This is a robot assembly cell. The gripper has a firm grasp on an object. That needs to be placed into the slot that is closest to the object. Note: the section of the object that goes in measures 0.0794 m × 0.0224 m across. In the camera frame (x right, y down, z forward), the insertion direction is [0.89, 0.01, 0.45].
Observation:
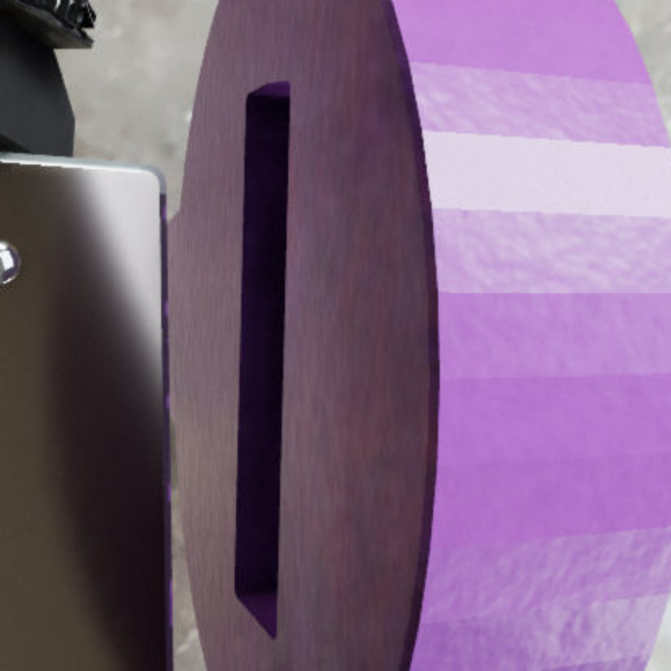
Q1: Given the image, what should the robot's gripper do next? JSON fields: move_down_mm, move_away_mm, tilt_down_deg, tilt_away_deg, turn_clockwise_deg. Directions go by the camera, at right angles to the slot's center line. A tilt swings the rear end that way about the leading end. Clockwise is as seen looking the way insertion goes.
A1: {"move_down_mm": -12.1, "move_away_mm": -2.7, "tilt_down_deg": -1, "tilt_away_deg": 12, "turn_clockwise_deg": 8}
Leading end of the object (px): (152, 435)
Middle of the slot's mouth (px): (260, 352)
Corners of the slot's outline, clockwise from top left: (246, 91), (290, 76), (276, 643), (234, 594)
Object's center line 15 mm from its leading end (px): (51, 441)
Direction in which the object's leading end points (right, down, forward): [0.78, 0.02, 0.63]
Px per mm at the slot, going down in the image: 6.5
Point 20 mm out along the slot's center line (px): (126, 355)
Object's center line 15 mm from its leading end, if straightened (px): (46, 440)
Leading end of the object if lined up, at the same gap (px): (155, 354)
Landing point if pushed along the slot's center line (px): (256, 430)
